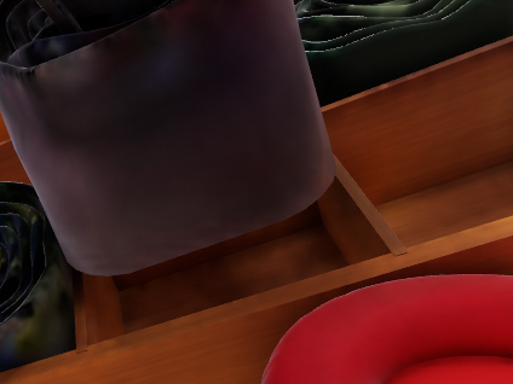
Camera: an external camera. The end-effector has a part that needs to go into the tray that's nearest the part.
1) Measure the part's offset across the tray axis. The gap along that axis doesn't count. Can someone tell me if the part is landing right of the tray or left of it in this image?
It's landing left of it.
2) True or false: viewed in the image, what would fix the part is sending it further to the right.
True
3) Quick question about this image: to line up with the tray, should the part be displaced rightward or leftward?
It should be displaced rightward.
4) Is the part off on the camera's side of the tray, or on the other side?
the other side
